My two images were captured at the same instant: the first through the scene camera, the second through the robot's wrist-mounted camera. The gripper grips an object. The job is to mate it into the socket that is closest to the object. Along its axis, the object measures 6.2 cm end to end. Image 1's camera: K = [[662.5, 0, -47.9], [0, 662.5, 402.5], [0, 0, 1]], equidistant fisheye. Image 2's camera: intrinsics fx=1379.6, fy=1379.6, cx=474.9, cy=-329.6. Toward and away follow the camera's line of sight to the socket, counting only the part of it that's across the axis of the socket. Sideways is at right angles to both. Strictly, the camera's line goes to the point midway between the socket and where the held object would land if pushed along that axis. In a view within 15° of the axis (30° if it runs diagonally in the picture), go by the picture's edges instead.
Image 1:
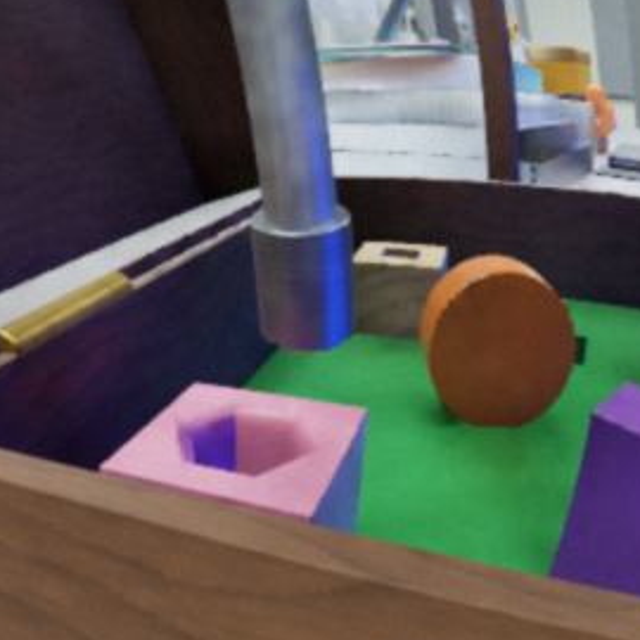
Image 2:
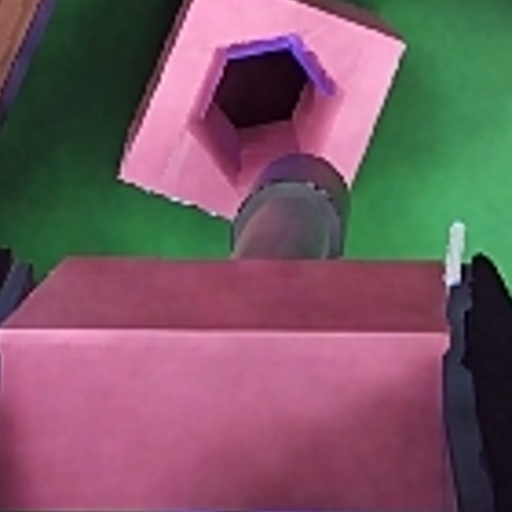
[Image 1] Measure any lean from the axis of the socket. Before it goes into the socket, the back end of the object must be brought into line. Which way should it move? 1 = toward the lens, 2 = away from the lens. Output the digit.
2
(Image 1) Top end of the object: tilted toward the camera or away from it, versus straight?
Toward
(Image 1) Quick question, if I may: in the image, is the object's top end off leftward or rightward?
It is off 2° leftward.
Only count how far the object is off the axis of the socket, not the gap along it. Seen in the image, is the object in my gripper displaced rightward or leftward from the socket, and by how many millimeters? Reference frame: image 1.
Rightward, 7.9 mm
